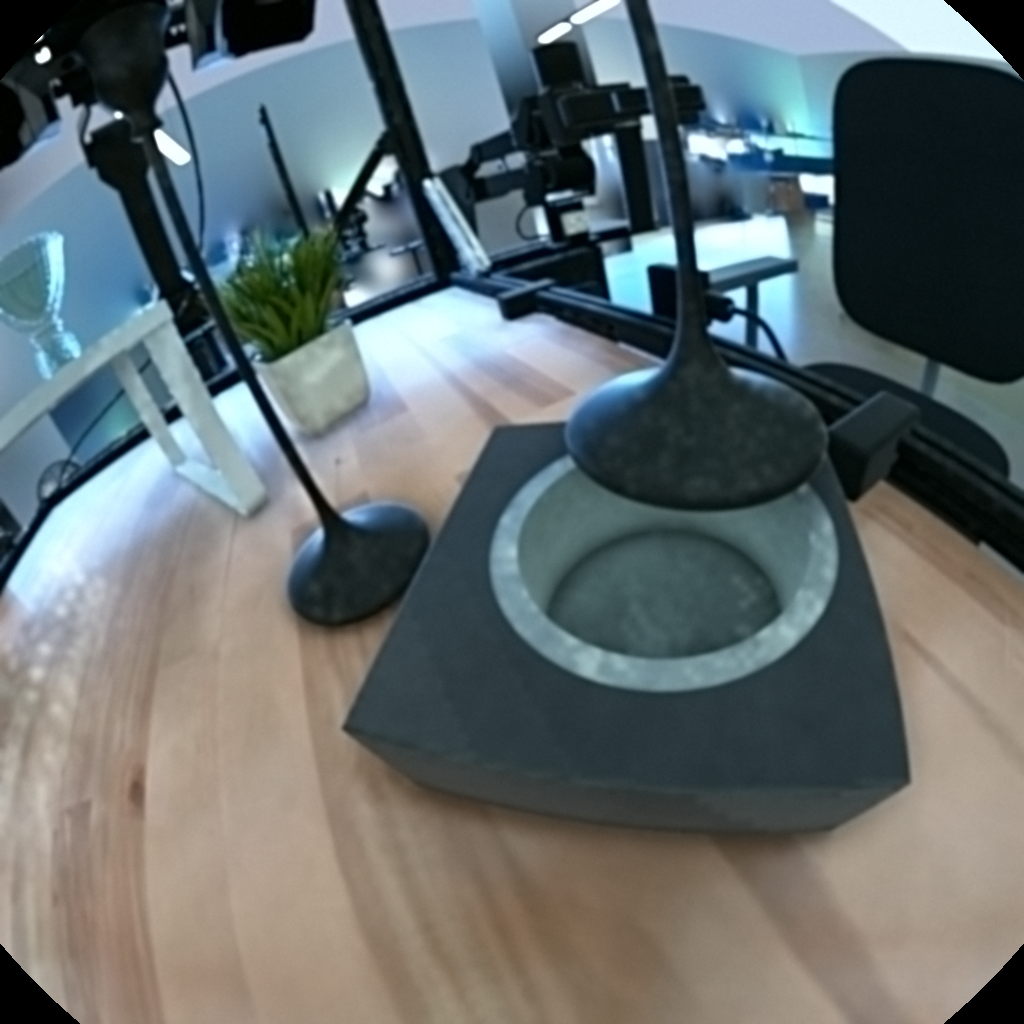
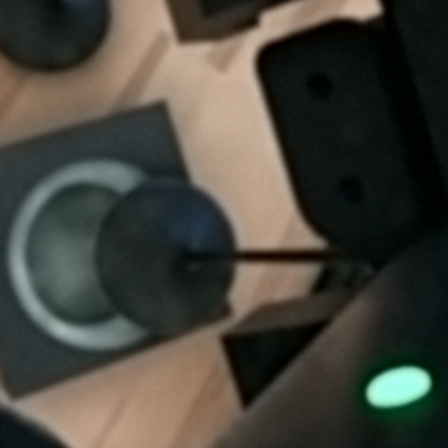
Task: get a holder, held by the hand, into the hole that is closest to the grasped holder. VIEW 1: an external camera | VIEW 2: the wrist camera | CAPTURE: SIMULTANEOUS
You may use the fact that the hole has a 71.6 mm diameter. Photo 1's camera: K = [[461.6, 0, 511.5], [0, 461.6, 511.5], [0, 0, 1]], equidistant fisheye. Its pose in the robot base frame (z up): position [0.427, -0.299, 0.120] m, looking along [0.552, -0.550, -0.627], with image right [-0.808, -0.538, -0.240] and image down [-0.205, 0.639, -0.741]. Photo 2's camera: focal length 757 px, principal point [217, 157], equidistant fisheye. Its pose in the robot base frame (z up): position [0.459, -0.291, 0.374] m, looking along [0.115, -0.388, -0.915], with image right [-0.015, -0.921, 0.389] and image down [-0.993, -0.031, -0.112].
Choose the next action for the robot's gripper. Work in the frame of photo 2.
Tilt the holder's rear end 3° to the near side, pivoting on its leading end. Move the holder 26.6 mm to the near side. Then guide it straight in.
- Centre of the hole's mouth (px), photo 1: [663, 526]
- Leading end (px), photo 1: [696, 431]
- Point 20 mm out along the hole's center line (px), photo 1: [660, 458]
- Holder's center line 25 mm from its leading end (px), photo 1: [693, 340]
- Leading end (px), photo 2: [166, 255]
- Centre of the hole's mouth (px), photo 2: [102, 254]
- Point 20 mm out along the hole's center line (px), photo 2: [114, 255]
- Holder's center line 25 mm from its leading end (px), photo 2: [188, 256]
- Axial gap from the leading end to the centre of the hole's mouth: 10.6 mm
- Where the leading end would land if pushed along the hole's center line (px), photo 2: [158, 255]
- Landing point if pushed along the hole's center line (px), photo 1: [696, 463]
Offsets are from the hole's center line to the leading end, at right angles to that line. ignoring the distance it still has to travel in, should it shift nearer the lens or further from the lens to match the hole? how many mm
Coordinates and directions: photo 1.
nearer the lens, 25.1 mm
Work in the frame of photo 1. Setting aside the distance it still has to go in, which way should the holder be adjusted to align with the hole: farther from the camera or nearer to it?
Nearer
